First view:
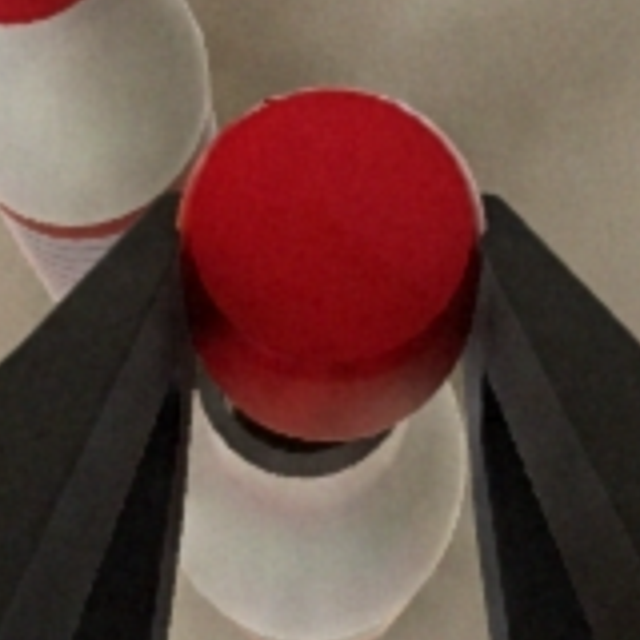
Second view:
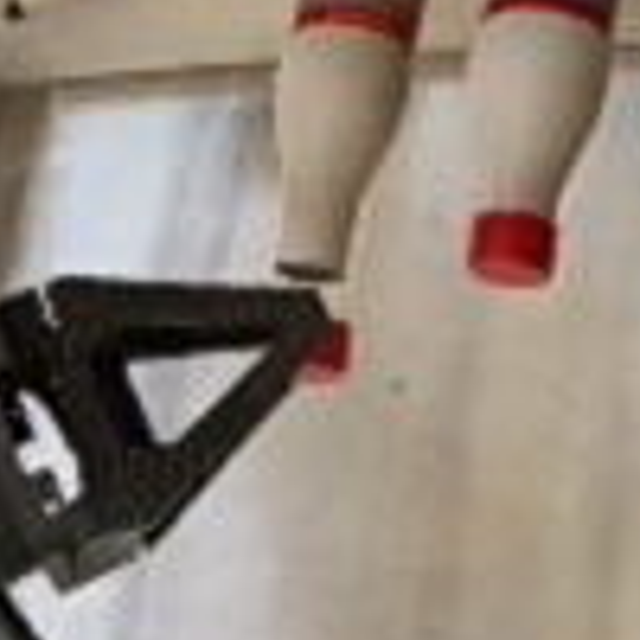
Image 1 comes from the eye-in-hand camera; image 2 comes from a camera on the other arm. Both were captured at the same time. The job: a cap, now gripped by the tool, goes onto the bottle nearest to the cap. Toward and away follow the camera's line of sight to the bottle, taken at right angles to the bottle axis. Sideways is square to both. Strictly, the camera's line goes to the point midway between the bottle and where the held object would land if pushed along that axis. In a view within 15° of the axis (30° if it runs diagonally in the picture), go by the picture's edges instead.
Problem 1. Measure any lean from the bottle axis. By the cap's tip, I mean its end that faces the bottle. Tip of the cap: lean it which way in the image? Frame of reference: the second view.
Right

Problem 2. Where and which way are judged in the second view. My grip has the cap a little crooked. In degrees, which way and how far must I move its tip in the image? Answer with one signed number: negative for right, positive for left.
-6°

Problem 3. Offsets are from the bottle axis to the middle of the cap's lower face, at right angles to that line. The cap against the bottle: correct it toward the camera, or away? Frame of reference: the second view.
toward the camera

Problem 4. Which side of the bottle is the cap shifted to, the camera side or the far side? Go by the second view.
The far side, 2 mm.

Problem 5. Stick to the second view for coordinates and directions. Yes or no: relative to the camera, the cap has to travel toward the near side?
Yes

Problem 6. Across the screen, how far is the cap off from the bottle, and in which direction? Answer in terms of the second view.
2 mm to the right
